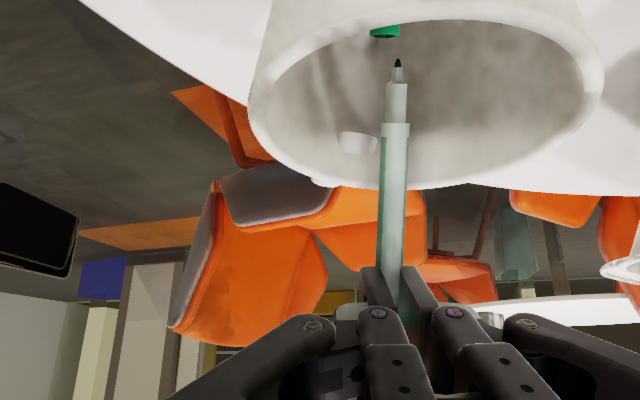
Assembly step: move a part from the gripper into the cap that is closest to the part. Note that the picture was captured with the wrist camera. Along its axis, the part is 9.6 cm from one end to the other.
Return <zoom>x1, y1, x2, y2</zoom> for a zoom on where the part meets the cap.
<zoom>300, 20, 450, 170</zoom>
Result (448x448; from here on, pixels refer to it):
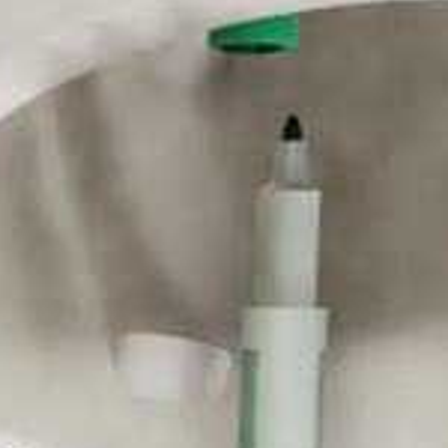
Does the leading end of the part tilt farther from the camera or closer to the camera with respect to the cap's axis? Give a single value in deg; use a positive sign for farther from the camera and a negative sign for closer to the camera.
-1
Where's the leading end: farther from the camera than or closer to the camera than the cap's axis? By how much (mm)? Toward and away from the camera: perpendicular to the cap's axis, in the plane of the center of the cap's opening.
1.7 mm closer
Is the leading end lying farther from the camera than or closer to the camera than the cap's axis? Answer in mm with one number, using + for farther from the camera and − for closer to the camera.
-1.7
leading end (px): (292, 114)
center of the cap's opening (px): (251, 48)
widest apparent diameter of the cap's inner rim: 63 px
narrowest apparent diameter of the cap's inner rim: 10 px
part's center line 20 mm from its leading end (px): (285, 293)
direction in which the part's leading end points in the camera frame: [0.01, -0.98, -0.21]
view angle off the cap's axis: 81 degrees
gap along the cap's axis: 7.4 mm
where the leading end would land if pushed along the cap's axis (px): (296, 45)
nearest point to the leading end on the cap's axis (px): (248, 115)
